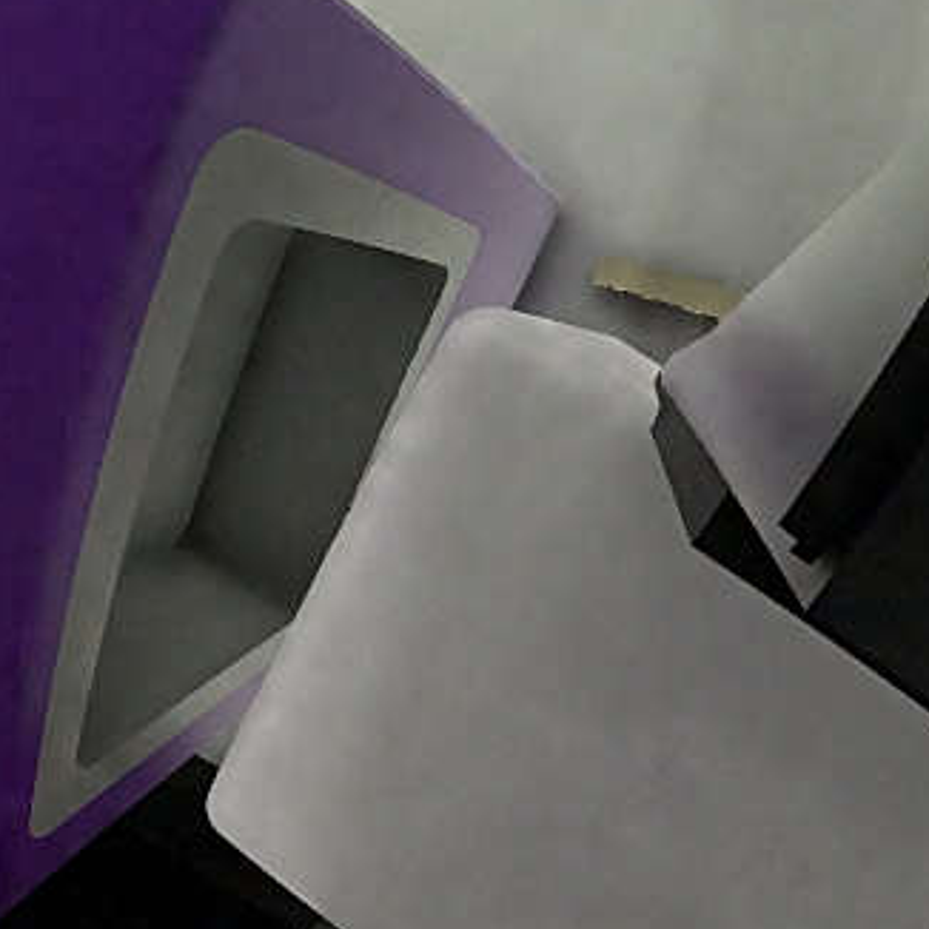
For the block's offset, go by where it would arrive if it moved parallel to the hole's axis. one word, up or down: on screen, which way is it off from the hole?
up
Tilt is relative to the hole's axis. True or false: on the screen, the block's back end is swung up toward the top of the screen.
False
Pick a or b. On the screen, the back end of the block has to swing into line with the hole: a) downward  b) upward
b
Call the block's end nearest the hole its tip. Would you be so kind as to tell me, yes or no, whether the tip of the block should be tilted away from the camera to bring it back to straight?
No
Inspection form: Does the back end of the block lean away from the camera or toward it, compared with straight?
The back end leans 2° toward the camera.
